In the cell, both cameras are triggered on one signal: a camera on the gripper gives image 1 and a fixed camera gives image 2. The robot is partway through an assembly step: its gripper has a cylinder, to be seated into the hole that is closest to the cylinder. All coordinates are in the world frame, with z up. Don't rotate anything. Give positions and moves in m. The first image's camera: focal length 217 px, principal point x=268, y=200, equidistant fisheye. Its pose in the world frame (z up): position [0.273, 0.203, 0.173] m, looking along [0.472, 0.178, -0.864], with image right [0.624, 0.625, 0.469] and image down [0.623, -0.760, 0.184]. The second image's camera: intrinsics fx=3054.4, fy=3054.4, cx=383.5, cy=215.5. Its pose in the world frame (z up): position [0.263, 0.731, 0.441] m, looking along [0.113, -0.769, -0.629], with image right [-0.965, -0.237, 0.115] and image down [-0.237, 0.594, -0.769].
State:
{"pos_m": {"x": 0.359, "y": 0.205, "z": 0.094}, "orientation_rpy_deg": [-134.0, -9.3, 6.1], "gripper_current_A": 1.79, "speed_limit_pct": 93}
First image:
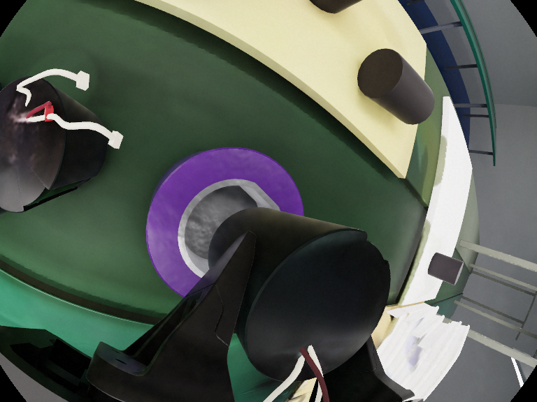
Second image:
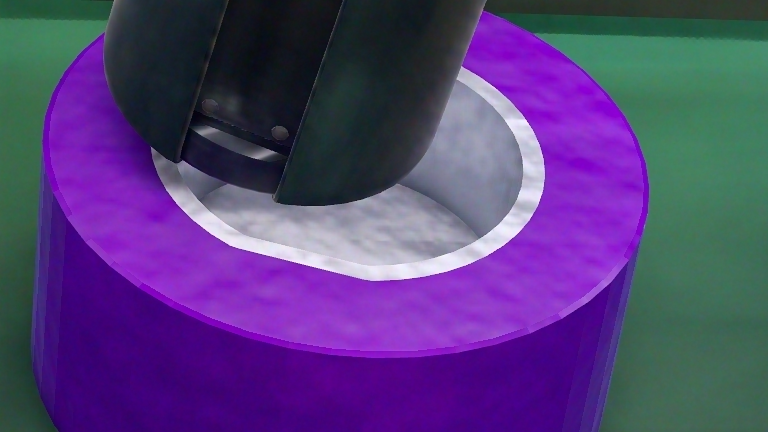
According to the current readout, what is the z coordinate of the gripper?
0.094
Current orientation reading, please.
[-134.0, -9.3, 6.1]
